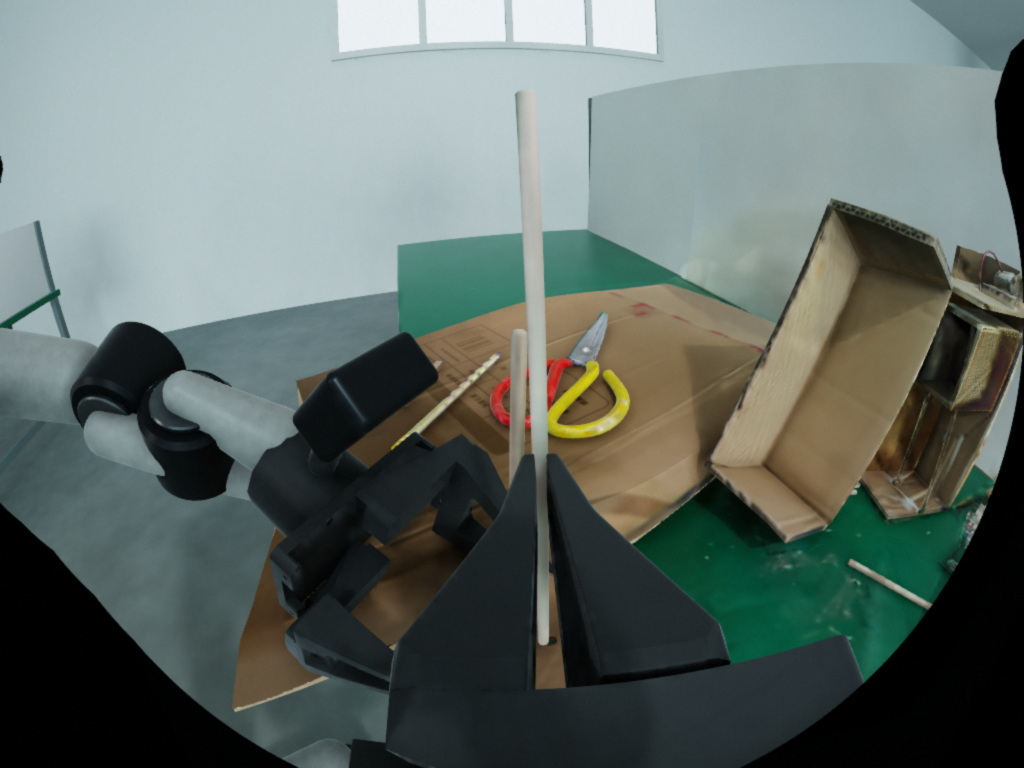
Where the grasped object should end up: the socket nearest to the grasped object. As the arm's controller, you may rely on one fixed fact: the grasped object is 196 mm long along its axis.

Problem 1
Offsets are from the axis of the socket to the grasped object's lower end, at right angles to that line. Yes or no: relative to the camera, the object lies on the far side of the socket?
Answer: No
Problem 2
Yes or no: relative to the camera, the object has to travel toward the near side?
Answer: No
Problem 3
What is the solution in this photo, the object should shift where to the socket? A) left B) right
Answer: B
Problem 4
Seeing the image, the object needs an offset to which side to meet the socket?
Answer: The right
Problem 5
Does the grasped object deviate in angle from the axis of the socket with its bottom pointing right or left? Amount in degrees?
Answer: Right, 1°
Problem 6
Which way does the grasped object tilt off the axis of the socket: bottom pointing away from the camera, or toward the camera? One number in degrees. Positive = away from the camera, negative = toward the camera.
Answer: 0
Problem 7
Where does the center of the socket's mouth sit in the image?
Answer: (551, 640)
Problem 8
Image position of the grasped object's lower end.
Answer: (543, 641)
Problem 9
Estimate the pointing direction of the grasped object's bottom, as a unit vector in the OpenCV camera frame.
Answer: [0.05, 0.88, 0.48]
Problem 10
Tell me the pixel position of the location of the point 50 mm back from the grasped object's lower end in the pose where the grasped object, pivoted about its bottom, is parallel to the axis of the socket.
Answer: (545, 572)
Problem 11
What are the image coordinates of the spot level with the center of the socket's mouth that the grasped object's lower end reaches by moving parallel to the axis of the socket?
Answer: (543, 644)
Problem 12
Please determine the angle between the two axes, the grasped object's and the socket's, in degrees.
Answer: 1°
